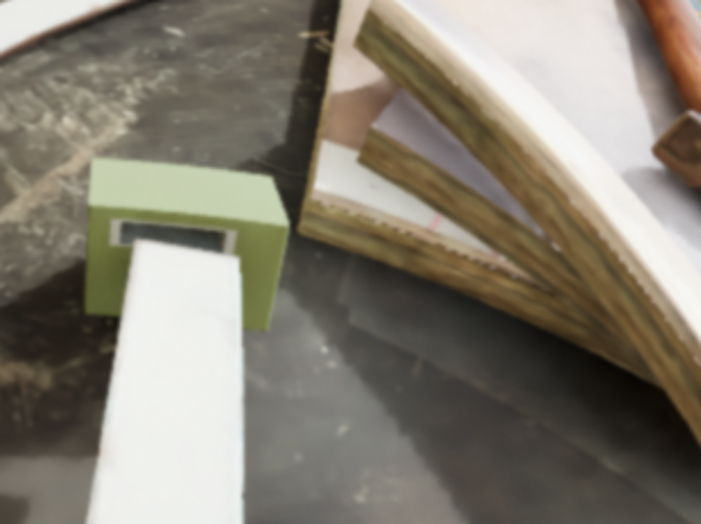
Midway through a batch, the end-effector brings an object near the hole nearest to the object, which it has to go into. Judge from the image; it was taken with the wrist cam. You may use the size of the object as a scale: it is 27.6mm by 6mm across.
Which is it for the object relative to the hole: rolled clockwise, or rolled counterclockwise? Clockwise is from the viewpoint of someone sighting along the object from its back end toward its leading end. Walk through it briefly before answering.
Across its leading end, its midline runs from [133, 247] to [237, 266]
Matched to the hole, that would run from [133, 249] to [237, 264]
So it's rolled about 3° clockwise
So: Clockwise
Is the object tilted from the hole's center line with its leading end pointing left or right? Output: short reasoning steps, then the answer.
Leading end at [185, 256]
50 mm back along its center line: [178, 359]
If it were straight, that would be at [197, 357]
The difference has a component of 19.2 px left
At about 4.52 px/mm, that's 19.2 / 4.52 = 4.2 mm
Its back end leans asin(4.2 / 50) = 5° that way, so its leading end points right
So: Right
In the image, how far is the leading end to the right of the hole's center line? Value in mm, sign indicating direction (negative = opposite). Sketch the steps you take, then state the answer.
Leading end at [185, 256], hole at [173, 237]
Gap along the axis ≈ 11.7 mm
Pushed straight in, it lands at [183, 237]
Its miss has a component of 10.2 px right
Scale that way ≈ 3.64 px/mm
Offset = 10.2 / 3.64 = 2.8 mm
So: +2.8
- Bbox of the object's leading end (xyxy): [132, 238, 239, 275]
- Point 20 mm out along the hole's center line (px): [176, 269]
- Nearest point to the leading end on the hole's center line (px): [175, 255]
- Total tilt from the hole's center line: 5 deg
